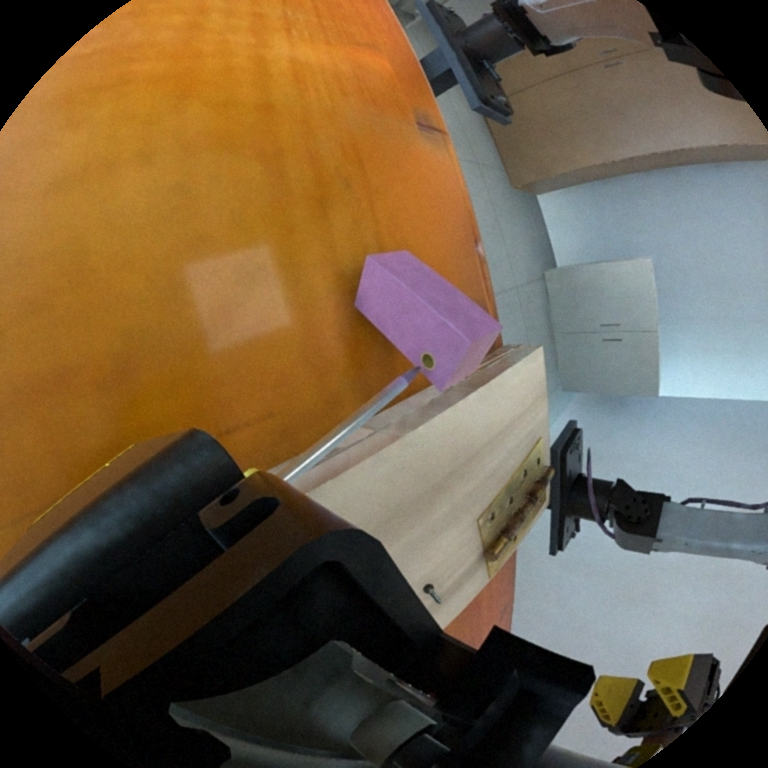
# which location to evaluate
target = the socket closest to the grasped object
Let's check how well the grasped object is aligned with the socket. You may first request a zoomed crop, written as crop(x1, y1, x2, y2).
crop(340, 340, 440, 440)
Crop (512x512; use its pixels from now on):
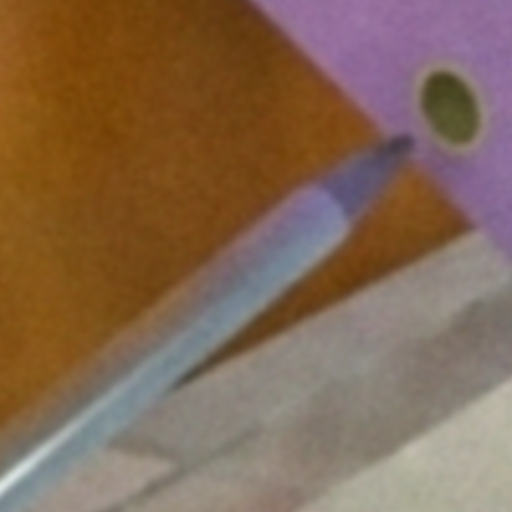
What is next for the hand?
Swing the grasped object's back end 10 degrees toward the top of the picture, pivoting on its leading end. Move the grasped object 1.1 mm toward the top of the picture and 3.4 mm nearer to the camera. Then push it straight in.
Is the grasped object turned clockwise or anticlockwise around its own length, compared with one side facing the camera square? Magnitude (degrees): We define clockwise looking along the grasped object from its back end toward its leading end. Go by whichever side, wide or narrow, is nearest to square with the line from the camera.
Unclear from this view: somewhere between 17 degrees clockwise and 11 degrees anticlockwise. A closer look or another angle would help.
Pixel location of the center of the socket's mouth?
(450, 107)
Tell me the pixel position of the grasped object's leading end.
(409, 141)
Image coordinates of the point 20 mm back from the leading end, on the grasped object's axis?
(267, 259)
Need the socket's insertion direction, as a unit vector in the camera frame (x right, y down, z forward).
[0.74, -0.36, 0.56]
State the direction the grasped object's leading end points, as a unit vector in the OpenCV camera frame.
[0.64, -0.50, 0.58]
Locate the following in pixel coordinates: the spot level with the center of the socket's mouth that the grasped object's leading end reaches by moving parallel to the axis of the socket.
(432, 130)
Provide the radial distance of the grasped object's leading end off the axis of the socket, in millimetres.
3.5
